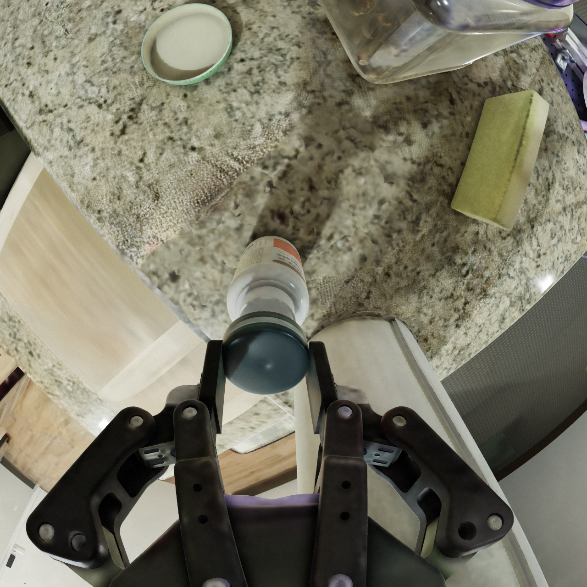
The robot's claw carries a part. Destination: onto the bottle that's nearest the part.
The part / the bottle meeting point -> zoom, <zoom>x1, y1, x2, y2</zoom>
<zoom>210, 250, 360, 400</zoom>
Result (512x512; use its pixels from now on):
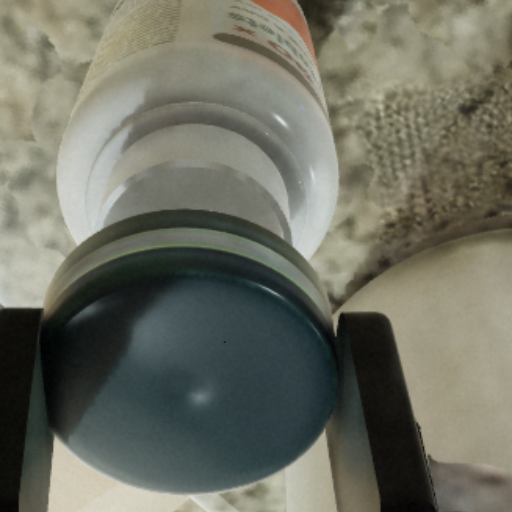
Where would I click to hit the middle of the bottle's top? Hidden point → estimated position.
(192, 251)
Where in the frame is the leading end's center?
(186, 331)
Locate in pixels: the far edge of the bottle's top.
(186, 335)
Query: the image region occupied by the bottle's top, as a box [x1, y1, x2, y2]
[91, 158, 293, 335]
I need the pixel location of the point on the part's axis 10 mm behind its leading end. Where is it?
(185, 377)
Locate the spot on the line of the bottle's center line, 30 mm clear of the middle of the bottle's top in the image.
(184, 361)
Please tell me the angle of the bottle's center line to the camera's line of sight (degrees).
29.2
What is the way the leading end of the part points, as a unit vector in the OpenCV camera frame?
[-0.06, -0.46, 0.88]
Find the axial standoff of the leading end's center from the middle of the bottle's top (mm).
22
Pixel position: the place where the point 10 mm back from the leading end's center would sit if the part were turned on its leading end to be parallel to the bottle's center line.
(184, 373)
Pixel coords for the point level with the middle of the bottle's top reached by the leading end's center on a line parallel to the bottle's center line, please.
(192, 252)
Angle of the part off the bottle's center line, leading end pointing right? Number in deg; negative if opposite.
-1.3
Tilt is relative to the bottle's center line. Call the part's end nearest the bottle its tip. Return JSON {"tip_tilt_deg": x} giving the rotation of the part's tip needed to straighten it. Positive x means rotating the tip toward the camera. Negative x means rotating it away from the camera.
{"tip_tilt_deg": -4.1}
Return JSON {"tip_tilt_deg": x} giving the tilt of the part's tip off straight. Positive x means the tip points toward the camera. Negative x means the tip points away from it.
{"tip_tilt_deg": 4.1}
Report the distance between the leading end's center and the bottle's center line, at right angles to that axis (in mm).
0
